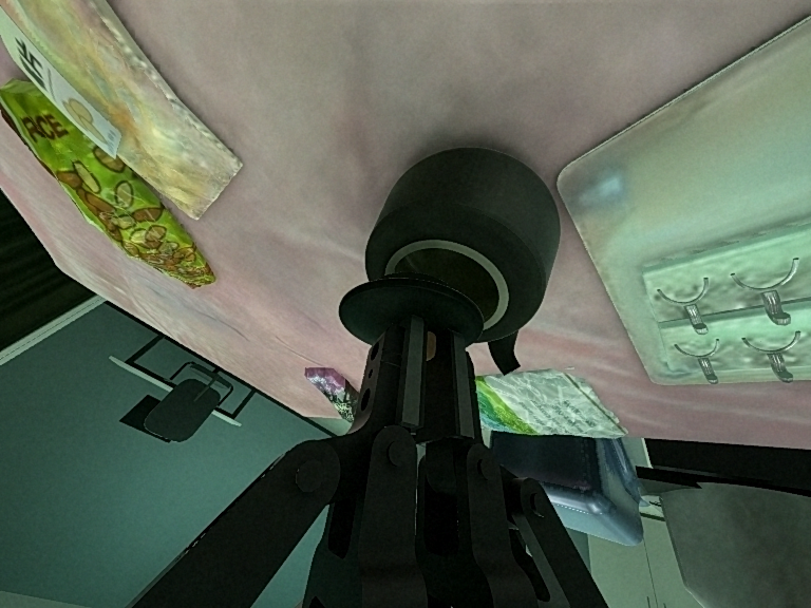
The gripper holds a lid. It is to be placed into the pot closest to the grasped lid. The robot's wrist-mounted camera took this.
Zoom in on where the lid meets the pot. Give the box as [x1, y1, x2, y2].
[330, 150, 570, 390]
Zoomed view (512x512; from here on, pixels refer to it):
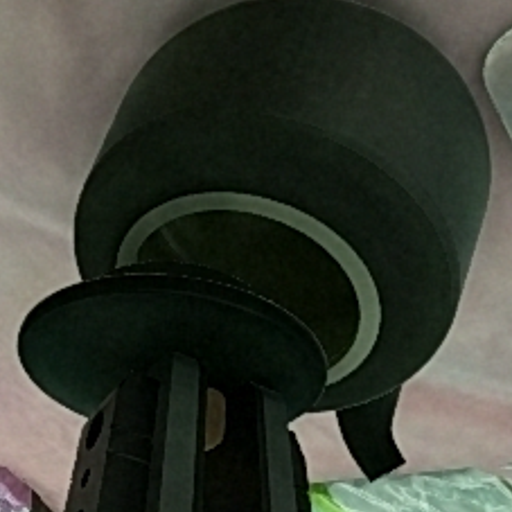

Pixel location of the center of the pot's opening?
(237, 309)

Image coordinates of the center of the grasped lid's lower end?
(175, 326)

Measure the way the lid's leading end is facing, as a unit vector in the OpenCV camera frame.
[0.12, -0.83, 0.55]

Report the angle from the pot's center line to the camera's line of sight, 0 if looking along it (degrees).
46°

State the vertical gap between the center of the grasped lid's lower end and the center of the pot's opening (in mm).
9.9 mm

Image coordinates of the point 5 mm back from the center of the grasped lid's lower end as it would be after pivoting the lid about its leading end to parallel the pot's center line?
(167, 342)

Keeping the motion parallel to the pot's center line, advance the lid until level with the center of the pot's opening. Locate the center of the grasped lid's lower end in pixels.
(189, 295)

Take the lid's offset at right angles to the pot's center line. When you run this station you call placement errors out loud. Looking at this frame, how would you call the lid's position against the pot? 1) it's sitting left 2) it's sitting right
1

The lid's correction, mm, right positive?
10.9 mm

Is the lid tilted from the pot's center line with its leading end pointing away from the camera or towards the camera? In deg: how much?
Towards, 6°

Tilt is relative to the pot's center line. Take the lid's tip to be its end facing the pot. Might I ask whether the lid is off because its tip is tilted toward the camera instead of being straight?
Yes
